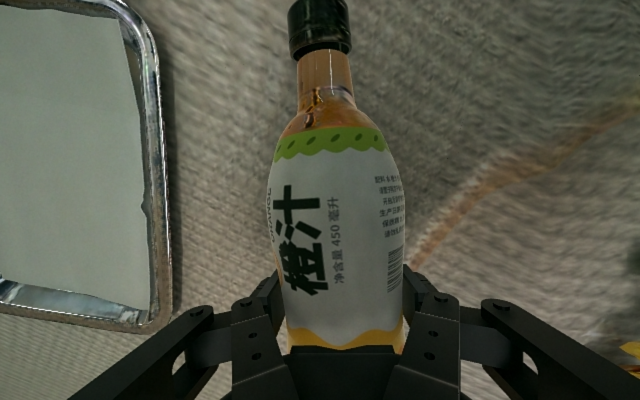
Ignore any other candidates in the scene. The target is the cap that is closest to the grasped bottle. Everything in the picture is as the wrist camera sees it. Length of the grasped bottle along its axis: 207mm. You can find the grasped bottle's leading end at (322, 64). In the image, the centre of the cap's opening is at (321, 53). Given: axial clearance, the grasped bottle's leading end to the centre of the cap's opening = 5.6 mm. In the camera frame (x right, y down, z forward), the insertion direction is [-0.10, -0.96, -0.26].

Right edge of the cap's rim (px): (349, 50)
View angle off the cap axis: 72 degrees
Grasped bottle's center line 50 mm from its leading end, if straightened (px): (331, 163)
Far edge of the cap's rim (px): (321, 63)
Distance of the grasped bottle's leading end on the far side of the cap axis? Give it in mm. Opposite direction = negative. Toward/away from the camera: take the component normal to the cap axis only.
-2
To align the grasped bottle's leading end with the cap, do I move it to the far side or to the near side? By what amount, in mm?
Far side, 2 mm
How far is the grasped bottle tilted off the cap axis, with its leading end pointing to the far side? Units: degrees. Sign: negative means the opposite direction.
12
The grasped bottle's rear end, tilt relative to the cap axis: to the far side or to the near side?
Near side
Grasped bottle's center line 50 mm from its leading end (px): (331, 163)
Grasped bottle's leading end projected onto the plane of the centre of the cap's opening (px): (321, 52)
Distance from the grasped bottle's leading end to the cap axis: 2 mm
